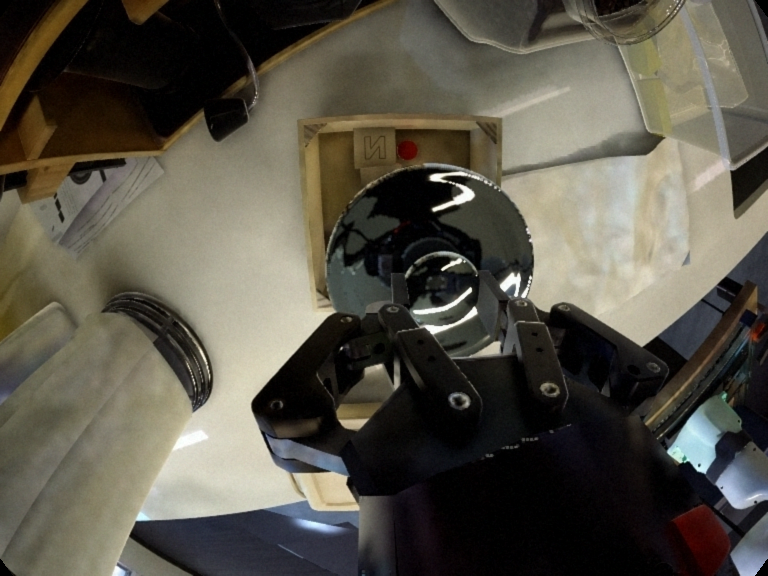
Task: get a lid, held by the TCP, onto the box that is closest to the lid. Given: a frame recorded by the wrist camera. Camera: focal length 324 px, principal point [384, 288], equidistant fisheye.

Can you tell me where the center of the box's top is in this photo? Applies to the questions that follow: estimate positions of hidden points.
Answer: [405, 215]
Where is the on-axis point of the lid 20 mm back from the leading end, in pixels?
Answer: [436, 278]
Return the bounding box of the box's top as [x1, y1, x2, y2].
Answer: [294, 117, 502, 313]
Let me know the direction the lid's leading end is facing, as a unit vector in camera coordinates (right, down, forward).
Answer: [-0.01, -0.36, 0.93]
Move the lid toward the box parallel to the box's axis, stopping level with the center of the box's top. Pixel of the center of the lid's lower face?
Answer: [426, 260]
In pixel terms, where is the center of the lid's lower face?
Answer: [430, 267]
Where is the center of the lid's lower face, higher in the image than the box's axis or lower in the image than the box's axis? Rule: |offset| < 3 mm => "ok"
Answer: lower
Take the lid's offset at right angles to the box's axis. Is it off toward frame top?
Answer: No
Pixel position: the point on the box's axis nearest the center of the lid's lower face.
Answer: [407, 219]
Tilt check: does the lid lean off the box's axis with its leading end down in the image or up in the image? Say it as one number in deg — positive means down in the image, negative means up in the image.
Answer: 1
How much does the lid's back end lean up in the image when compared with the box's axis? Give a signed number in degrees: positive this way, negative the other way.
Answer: 1
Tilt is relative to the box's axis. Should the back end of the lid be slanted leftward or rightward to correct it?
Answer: It should be slanted rightward.
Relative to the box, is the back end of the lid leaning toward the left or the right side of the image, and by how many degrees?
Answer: Toward the left side, 2 degrees
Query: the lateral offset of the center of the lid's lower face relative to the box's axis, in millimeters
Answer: 34
